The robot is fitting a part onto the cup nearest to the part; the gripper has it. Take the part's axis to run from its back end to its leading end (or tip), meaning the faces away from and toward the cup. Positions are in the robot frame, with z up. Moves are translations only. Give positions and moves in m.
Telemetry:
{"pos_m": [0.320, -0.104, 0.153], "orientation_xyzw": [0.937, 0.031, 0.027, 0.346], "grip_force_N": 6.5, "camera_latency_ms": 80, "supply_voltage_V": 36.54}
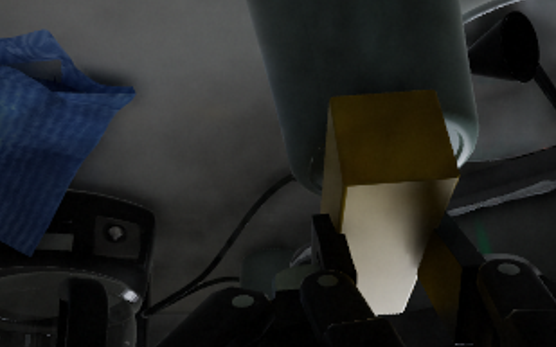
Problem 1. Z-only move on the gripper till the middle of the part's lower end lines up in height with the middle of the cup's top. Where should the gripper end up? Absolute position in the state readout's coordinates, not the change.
[0.320, -0.104, 0.146]

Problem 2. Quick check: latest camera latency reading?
80 ms
